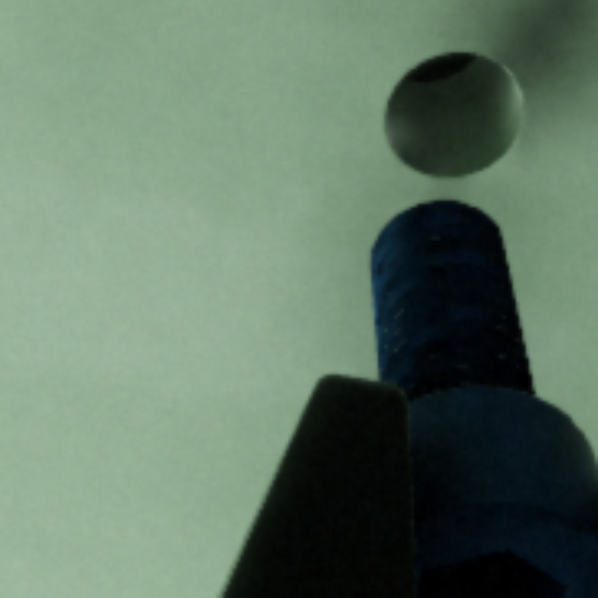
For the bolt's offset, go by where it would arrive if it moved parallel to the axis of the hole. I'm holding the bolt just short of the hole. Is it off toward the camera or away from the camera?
It's off away from the camera.

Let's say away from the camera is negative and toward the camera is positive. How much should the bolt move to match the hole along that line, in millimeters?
+3.1 mm

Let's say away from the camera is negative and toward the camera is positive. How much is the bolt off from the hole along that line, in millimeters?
-3.1 mm

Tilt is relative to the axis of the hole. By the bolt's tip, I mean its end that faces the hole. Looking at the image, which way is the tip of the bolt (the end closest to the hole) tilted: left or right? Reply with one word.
right

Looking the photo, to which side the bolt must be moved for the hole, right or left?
Right

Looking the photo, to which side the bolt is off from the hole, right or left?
Left
